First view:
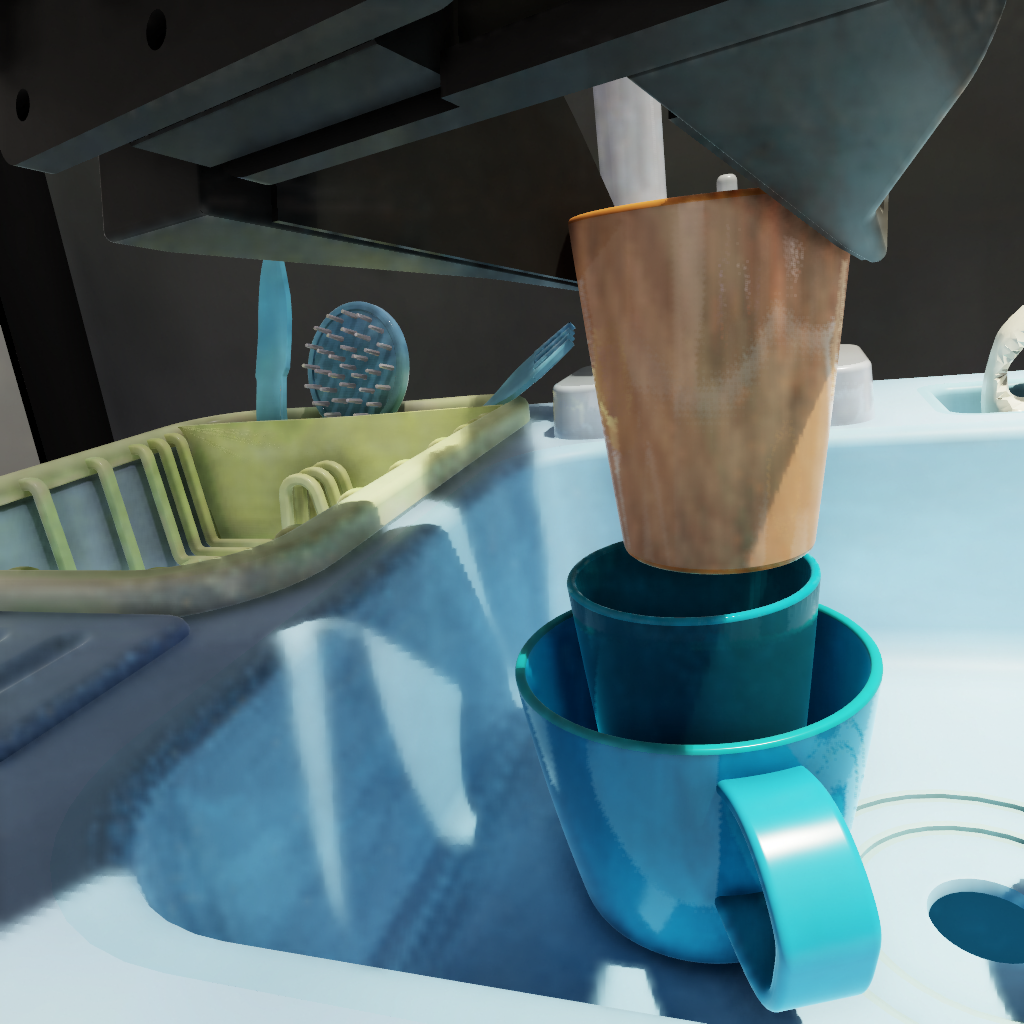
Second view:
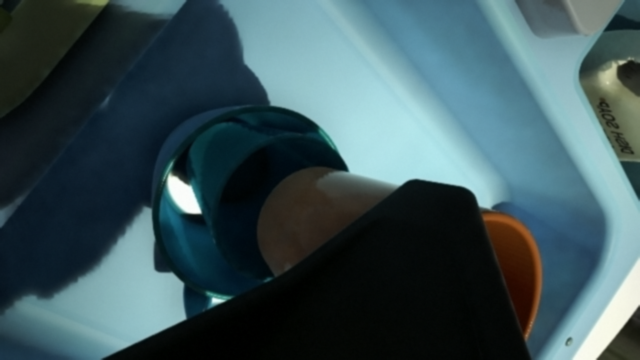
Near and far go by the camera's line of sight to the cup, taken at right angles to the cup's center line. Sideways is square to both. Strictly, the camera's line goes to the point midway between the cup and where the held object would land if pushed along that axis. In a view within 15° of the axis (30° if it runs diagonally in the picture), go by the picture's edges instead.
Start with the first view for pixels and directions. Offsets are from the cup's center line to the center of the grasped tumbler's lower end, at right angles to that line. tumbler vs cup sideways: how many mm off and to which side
5 mm, right
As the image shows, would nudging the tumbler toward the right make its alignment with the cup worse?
Yes
